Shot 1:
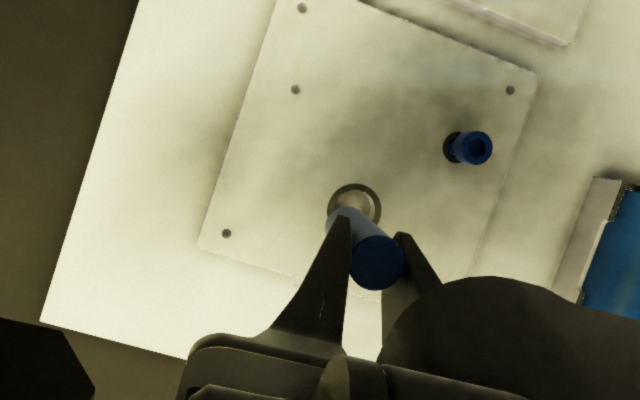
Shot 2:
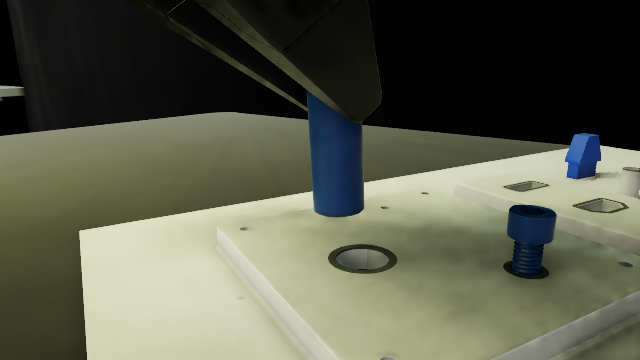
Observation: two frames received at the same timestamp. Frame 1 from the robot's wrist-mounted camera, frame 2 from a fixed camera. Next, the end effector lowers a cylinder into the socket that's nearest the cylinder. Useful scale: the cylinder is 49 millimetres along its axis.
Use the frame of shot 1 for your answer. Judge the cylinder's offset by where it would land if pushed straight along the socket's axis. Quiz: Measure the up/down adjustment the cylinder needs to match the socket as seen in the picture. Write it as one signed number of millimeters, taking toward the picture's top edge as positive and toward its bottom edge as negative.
+3.7 mm
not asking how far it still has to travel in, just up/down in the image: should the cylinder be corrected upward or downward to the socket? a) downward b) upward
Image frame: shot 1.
b
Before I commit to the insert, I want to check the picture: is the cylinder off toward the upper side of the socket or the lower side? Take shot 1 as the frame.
It's off toward the lower side in the picture.
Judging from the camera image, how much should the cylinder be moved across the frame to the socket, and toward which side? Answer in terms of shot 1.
6.6 mm toward the right
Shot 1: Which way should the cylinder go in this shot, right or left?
It should go right.
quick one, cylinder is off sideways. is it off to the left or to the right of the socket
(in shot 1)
to the left
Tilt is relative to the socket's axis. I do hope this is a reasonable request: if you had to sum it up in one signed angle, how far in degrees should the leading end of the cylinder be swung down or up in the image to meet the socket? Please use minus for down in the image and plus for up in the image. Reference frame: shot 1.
-2°
